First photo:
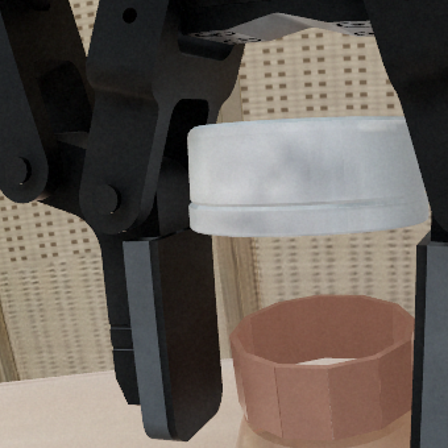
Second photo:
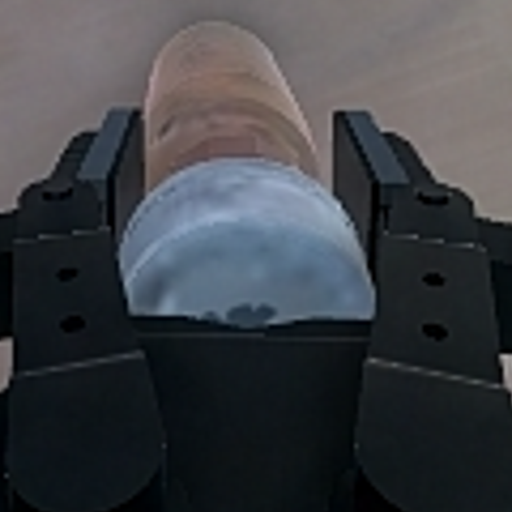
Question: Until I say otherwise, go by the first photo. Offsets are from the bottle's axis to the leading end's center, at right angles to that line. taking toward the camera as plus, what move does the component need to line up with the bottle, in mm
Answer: -3.0 mm
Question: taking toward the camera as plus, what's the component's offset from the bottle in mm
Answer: +3.0 mm
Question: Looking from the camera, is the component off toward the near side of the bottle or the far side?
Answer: Near side
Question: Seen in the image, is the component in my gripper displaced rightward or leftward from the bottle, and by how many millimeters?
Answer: Leftward, 1.0 mm
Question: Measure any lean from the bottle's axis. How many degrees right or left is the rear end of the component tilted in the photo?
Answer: 2° right.
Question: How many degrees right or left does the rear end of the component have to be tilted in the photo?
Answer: 2° left.
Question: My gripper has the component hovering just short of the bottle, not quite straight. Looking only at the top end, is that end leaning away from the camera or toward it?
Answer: Away from the camera.
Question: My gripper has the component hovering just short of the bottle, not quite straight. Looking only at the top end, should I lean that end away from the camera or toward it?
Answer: Toward the camera.
